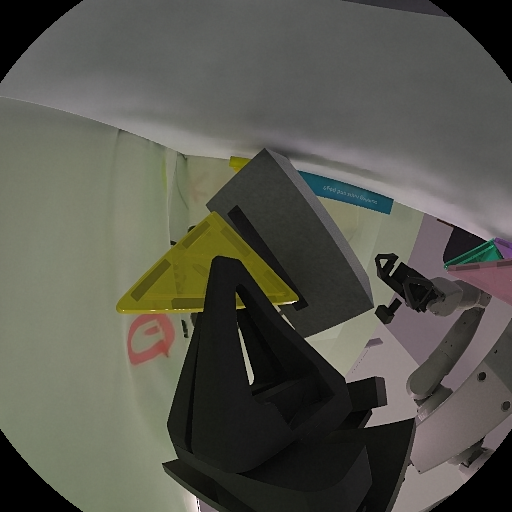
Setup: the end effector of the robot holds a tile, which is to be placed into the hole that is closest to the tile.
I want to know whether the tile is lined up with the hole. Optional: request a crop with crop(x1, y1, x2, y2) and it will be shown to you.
crop(130, 140, 350, 360)
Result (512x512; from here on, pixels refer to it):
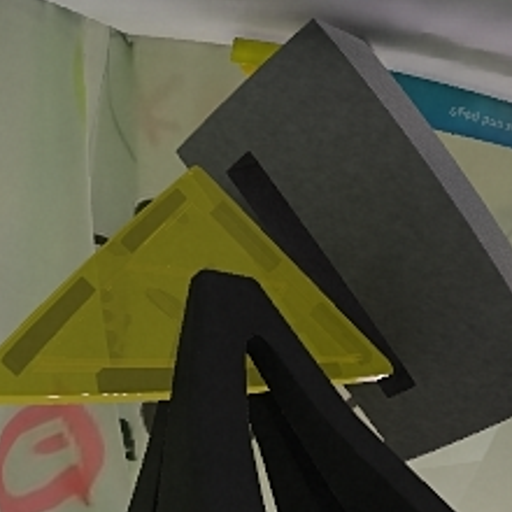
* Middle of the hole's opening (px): (321, 278)
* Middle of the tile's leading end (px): (295, 276)
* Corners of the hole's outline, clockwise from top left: (225, 171), (249, 149), (417, 385), (388, 399)
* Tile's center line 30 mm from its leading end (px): (252, 361)
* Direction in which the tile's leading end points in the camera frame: [0.28, -0.54, 0.79]
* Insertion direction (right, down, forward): [0.39, -0.30, 0.87]
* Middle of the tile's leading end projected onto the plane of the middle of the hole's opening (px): (309, 265)
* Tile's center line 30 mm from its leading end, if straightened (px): (234, 325)
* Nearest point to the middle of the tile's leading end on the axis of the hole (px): (308, 290)
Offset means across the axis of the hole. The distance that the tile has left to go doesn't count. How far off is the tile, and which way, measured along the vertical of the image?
3 mm toward the top
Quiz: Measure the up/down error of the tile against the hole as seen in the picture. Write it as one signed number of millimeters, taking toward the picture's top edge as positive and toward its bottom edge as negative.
+3 mm
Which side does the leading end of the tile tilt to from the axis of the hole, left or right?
Left
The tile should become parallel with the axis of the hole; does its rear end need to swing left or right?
Left
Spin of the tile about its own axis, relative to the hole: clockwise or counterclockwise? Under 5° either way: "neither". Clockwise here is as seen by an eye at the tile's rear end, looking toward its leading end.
neither
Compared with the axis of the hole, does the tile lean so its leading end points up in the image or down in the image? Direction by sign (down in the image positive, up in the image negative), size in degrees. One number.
-15
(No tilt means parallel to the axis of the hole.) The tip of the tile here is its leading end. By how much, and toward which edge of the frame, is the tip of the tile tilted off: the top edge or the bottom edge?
15° toward the top edge
